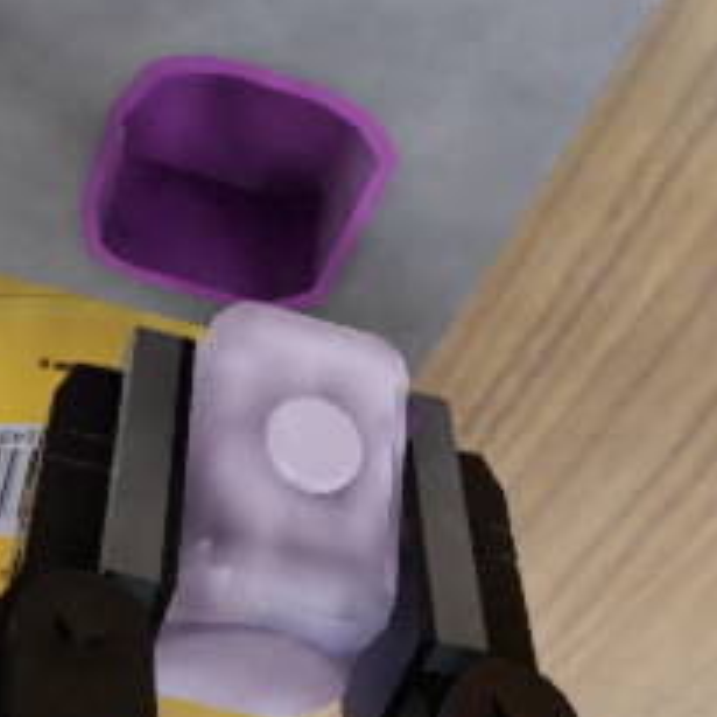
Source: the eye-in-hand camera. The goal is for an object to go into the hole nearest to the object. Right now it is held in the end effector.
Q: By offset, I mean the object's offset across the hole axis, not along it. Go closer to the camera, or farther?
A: Closer.
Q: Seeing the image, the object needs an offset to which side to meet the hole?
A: The left
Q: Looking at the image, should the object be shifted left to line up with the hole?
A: Yes
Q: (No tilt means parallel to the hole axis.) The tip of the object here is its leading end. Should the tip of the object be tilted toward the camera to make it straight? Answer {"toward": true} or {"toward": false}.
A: {"toward": false}
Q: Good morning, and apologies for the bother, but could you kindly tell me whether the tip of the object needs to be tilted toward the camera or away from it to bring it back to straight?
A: Away
